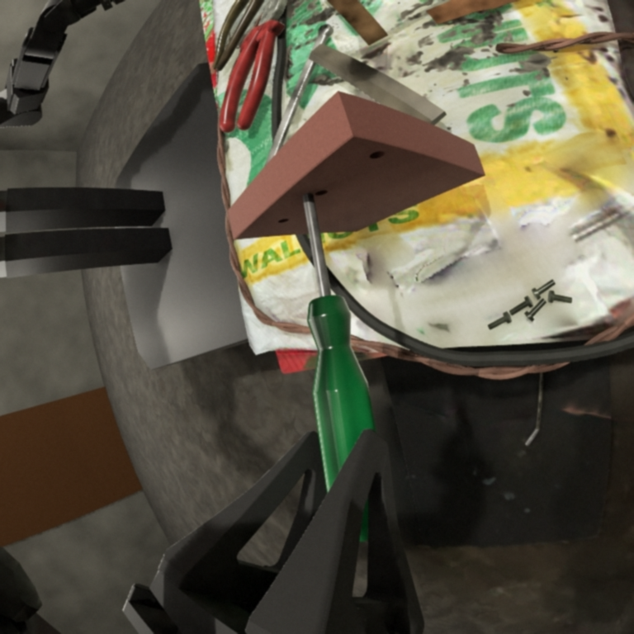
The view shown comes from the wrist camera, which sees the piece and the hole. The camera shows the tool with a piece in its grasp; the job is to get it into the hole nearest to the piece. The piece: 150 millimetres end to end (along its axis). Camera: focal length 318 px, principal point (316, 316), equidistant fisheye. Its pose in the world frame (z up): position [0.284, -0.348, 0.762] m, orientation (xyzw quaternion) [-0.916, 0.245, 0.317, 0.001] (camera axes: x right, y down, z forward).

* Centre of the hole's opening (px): (321, 192)
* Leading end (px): (307, 195)
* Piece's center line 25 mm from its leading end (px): (316, 244)
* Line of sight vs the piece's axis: 59 deg
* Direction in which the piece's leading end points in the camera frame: [-0.16, -0.97, 0.16]

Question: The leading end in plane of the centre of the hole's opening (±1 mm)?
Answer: Yes
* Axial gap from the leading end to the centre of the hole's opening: 0.5 mm
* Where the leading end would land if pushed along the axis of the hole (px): (307, 194)
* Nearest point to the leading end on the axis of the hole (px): (321, 193)
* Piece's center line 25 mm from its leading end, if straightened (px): (320, 247)

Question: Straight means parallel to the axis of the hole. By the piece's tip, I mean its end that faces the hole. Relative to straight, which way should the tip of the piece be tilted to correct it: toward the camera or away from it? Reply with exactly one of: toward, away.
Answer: toward

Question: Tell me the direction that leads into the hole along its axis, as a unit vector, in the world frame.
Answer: [0.30, 0.95, 0.00]

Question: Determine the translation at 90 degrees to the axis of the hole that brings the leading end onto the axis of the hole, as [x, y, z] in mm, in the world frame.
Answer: [3.9, -1.2, -5.3]

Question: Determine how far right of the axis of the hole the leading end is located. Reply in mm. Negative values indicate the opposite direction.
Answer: -6.3

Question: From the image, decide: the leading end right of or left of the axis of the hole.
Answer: Left

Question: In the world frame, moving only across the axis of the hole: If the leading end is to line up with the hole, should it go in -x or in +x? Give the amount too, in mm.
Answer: 3.9 mm +x

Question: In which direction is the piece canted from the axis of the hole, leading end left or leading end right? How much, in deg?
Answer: 2 deg right

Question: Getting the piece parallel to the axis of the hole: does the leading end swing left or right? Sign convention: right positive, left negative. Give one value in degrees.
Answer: -2
